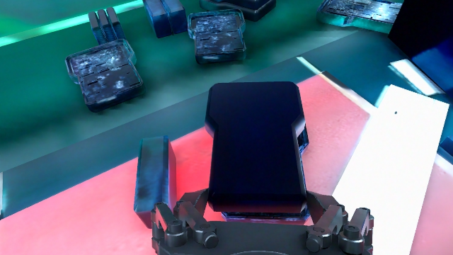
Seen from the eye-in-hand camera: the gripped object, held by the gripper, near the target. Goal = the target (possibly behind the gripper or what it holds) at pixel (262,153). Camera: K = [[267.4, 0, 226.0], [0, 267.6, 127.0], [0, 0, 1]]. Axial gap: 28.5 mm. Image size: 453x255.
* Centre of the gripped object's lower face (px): (254, 143)
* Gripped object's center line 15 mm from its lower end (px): (254, 134)
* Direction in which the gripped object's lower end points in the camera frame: [0.07, 0.65, 0.76]
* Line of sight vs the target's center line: 35 degrees
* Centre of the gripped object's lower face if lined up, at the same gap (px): (264, 137)
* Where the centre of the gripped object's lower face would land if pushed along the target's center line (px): (253, 159)
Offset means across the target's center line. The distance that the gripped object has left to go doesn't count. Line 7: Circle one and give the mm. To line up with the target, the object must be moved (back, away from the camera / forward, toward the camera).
Back, away from the camera, 8.1 mm
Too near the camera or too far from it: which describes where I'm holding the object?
Too near the camera.
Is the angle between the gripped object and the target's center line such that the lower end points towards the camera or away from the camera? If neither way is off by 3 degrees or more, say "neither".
neither
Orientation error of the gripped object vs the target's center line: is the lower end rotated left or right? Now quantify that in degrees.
Right, 1 degree
